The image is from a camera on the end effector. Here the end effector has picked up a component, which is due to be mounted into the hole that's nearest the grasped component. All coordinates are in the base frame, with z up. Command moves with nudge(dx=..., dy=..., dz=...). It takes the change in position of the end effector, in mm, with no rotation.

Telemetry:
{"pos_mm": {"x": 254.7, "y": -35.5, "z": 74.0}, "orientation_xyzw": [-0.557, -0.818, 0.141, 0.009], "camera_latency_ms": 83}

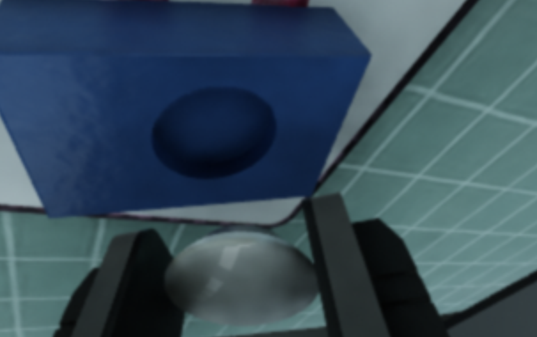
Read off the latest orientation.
[-0.557, -0.818, 0.141, 0.009]
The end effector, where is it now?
{"x": 254.7, "y": -35.5, "z": 74.0}
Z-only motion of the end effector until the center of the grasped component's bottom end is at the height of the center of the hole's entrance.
nudge(dx=0.0, dy=0.0, dz=-34.8)
